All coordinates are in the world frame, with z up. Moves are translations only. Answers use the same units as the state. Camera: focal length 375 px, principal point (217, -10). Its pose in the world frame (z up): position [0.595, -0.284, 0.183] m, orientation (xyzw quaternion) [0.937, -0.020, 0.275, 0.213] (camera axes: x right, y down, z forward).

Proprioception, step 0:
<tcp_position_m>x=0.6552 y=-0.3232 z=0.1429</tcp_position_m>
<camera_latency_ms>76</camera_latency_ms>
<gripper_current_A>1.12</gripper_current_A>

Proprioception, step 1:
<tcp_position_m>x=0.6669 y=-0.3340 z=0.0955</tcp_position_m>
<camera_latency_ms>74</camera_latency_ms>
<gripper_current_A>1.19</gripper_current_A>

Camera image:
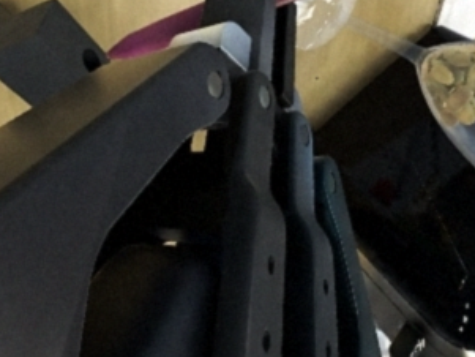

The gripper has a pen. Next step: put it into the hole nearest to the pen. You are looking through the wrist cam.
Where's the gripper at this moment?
x=0.6669 y=-0.3340 z=0.0955

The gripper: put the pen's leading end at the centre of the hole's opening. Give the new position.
x=0.6634 y=-0.3430 z=0.0840

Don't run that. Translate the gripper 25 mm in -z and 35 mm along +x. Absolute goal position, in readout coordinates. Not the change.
x=0.7019 y=-0.3340 z=0.0705

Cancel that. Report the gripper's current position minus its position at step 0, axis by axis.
x=0.0117 y=-0.0108 z=-0.0474
